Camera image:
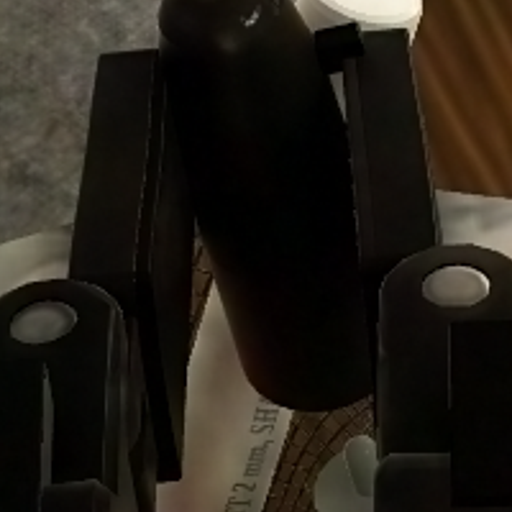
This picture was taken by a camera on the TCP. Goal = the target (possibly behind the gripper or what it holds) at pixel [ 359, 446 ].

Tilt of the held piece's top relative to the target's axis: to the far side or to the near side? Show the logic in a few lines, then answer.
Lower end at (324, 341)
30 mm back along its center line: (266, 151)
If it were straight, that would be at (271, 190)
The difference has a component of 40.9 px to the far side
At about 8.42 px/mm, that's 40.9 / 8.42 = 4.9 mm
Its top leans asin(4.9 / 30) = 9° that way, so its lower end points to the near side
Answer: far side

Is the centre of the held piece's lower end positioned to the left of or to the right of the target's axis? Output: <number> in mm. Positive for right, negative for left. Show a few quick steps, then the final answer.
Lower end at (324, 341), target at (359, 446)
Gap along the axis ≈ 24.9 mm
Pushed straight on, it lands at (360, 445)
Its miss has a component of 2.0 px right
Scale that way ≈ 8.53 px/mm
Offset = 2.0 / 8.53 = 0.2 mm
Answer: 0.2

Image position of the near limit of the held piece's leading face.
(348, 407)

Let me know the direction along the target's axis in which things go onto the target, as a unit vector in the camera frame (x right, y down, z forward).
[0.19, 0.65, 0.74]

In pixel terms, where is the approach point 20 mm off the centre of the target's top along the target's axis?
(330, 364)

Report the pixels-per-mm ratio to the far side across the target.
7.9
